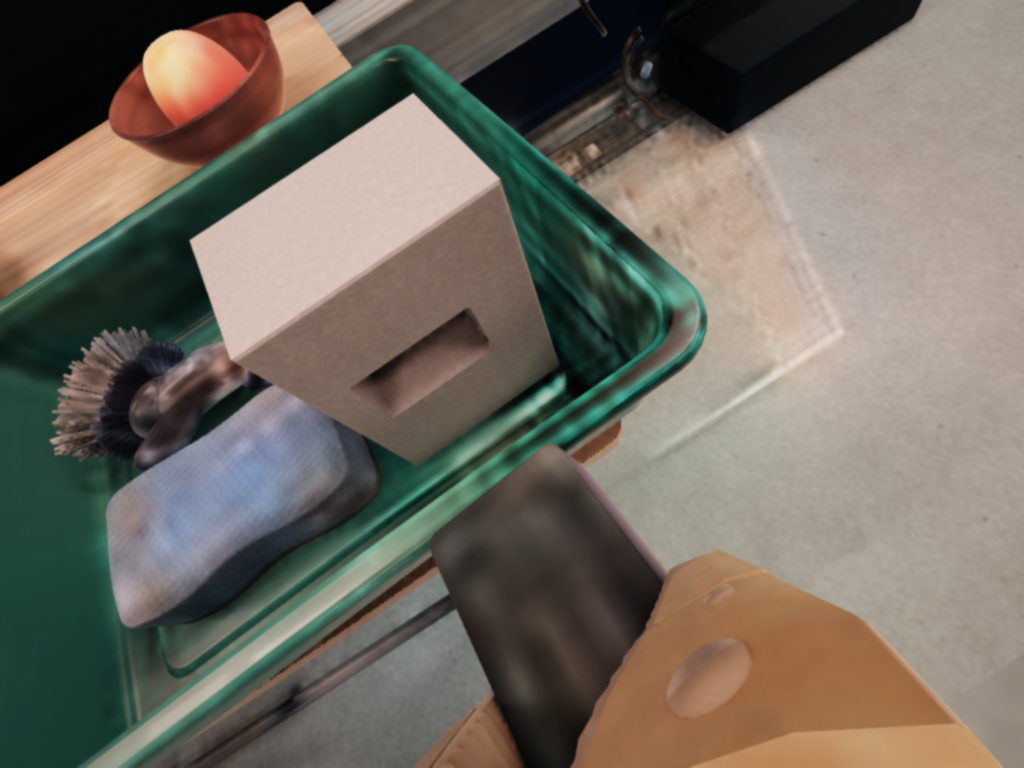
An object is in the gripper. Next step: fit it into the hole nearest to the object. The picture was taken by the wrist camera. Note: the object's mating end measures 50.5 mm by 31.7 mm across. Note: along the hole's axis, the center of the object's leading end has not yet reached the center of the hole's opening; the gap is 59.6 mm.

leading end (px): [509, 498]
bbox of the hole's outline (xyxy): [349, 306, 493, 419]
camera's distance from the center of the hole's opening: 17.5 cm
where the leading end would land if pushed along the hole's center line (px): [428, 370]
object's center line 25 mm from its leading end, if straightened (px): [552, 567]
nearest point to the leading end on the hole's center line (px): [509, 495]
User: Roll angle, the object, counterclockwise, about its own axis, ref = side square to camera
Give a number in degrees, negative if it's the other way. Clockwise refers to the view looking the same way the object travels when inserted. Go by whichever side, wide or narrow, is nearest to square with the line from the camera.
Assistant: +16
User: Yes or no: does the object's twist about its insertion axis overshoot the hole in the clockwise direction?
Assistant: No
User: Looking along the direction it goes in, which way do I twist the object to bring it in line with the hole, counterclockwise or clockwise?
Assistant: Twist it 9° clockwise.
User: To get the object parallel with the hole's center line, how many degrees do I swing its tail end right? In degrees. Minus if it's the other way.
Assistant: +1
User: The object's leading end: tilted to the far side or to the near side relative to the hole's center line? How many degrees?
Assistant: far side, 7°
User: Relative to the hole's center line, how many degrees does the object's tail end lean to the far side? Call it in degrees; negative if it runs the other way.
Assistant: -7
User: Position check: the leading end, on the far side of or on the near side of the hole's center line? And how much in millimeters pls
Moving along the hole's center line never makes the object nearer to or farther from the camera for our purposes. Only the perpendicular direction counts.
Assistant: far side, 2.5 mm
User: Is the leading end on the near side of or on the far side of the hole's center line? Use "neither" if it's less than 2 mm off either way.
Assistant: far side
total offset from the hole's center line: 2.5 mm
